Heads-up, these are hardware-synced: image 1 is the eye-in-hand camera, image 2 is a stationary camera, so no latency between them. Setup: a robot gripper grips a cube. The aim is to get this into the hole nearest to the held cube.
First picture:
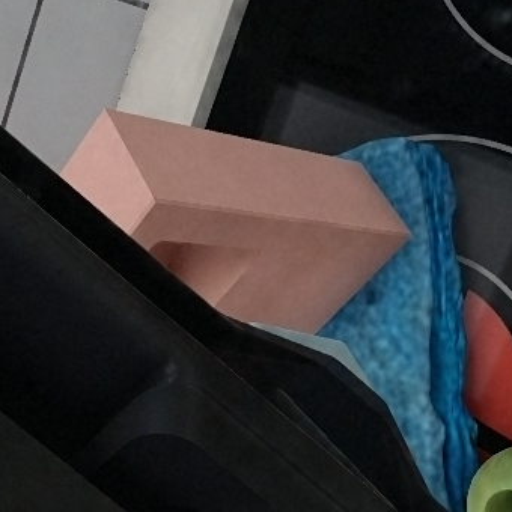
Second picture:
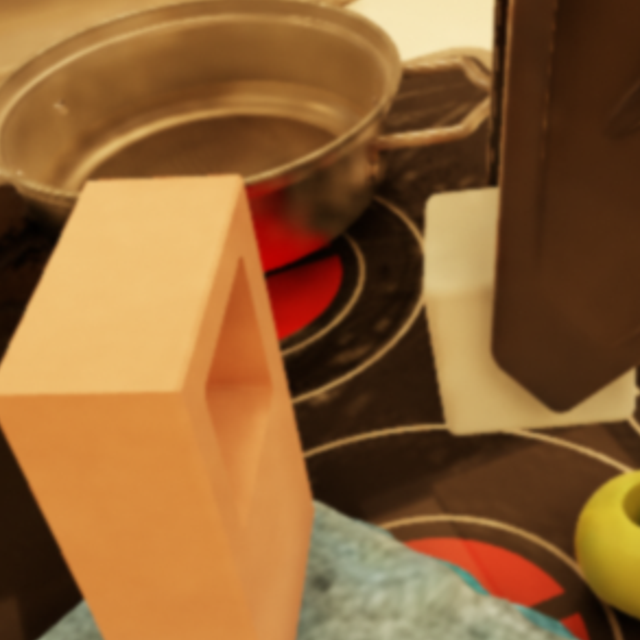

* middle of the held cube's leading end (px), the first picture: (248, 377)
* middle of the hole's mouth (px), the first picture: (171, 294)
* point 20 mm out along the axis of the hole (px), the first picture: (220, 387)
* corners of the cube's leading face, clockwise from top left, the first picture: (249, 315), (345, 337), (247, 429), (148, 418)
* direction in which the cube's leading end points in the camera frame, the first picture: [-0.37, -0.71, 0.60]
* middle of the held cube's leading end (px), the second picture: (435, 313)
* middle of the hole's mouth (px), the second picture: (242, 391)
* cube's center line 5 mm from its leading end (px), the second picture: (473, 309)
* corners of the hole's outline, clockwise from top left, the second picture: (241, 250), (273, 389), (244, 534), (202, 393)
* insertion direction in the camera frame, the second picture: [-1.00, 0.02, 0.10]
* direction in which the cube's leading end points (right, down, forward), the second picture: [-0.99, 0.10, 0.12]
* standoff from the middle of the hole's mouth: 24.7 mm
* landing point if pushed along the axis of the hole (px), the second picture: (248, 318)
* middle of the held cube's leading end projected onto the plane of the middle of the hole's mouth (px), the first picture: (183, 257)
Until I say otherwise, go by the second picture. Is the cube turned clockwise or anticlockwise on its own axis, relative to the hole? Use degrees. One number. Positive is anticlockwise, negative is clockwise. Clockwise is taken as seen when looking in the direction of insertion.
-6
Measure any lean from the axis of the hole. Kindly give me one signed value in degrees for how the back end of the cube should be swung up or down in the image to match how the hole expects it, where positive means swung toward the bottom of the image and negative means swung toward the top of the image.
+5°
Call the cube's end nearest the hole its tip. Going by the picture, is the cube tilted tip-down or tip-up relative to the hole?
tip-down
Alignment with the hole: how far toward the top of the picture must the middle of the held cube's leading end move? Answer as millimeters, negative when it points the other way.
-9.5
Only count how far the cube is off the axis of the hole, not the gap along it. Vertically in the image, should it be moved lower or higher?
Lower
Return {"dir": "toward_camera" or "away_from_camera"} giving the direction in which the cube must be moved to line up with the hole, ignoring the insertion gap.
{"dir": "toward_camera"}
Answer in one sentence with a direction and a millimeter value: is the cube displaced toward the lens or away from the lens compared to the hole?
It is displaced 4.3 mm away from the lens.
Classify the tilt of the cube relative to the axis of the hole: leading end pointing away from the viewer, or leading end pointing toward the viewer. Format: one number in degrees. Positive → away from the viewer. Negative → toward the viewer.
1
